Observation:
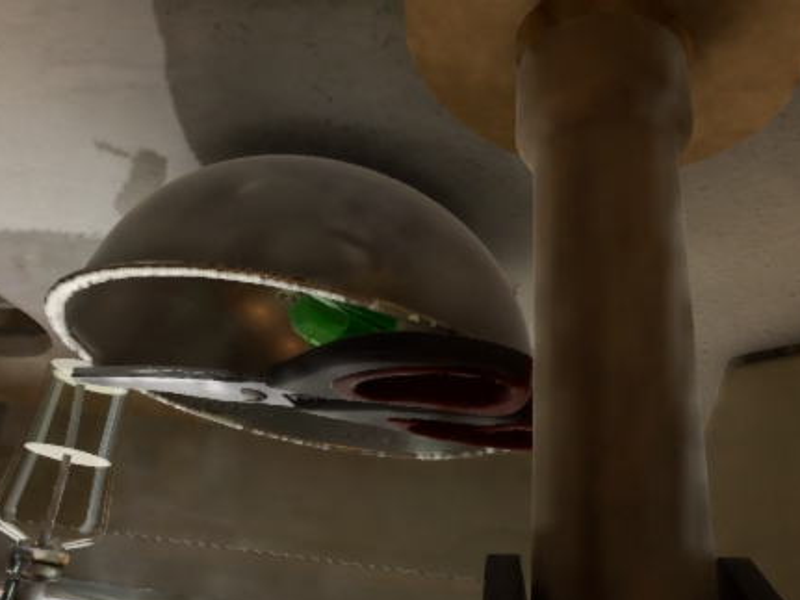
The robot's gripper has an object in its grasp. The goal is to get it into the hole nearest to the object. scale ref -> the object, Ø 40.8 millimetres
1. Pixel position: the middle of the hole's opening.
[601, 56]
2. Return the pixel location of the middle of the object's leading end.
[600, 72]
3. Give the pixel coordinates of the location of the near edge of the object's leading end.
[609, 5]
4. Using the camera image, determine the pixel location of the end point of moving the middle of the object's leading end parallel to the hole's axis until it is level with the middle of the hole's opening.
[603, 50]
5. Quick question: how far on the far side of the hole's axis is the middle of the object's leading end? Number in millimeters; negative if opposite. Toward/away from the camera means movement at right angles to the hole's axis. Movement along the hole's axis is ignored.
-2.2
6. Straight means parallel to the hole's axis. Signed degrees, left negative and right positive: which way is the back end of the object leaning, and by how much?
+8°
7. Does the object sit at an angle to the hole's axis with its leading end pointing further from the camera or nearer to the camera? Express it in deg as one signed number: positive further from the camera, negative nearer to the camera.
1
